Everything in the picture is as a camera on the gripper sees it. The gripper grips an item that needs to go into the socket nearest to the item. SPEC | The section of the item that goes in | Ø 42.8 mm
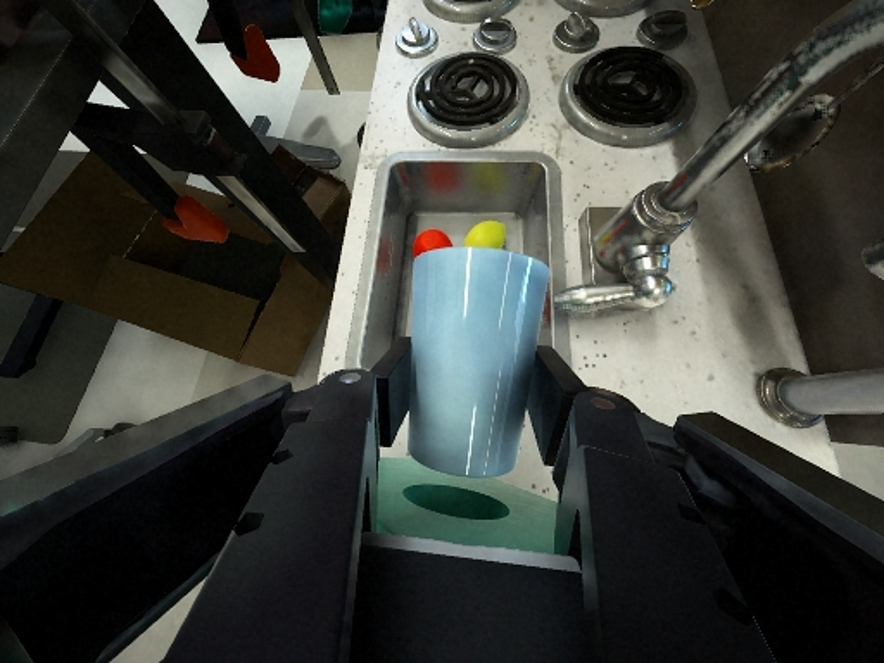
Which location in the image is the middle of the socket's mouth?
[455, 499]
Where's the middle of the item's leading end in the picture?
[461, 454]
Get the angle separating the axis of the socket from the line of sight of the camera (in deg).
76.5 degrees
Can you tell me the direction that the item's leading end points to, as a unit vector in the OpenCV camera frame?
[-0.11, 0.99, -0.06]
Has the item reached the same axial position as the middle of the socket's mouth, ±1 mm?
no
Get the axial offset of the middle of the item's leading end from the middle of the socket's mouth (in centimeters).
1.98 cm
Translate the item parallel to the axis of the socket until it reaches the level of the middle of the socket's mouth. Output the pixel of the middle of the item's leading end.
[453, 518]
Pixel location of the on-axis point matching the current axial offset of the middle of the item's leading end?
[461, 448]
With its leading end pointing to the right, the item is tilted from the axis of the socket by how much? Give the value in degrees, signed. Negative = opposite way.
1.1
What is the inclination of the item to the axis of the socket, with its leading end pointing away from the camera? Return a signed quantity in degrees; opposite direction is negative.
12.8
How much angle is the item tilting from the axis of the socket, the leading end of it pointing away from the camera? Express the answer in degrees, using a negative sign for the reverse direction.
12.8
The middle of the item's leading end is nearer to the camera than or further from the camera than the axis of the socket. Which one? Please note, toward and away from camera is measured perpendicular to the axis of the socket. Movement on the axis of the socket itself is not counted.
nearer
